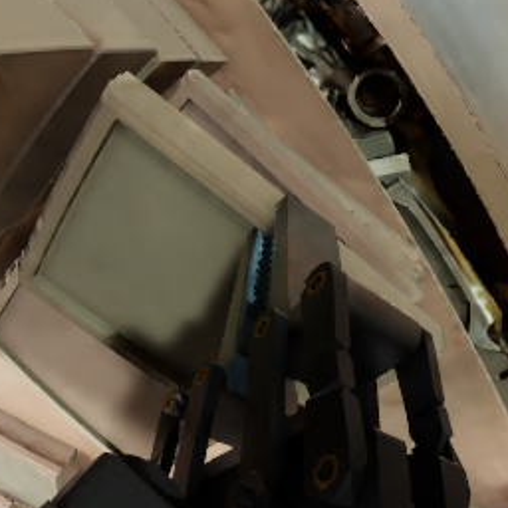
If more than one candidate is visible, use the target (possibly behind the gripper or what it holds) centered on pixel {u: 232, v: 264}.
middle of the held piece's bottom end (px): (214, 296)
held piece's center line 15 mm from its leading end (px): (204, 317)
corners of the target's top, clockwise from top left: (187, 73), (422, 298), (271, 410), (70, 235)
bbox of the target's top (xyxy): [70, 73, 422, 410]
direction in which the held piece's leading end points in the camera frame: [0.17, -0.60, 0.79]
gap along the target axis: 0.0462 m
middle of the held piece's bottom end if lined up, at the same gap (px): (207, 303)
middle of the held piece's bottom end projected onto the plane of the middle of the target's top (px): (238, 257)
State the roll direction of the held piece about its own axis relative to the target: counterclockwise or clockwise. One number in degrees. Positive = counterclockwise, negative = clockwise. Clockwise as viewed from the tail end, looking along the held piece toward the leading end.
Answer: 1
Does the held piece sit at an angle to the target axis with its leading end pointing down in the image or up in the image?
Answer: up
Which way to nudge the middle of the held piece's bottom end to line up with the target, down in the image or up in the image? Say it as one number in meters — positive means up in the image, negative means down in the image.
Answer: -0.0043
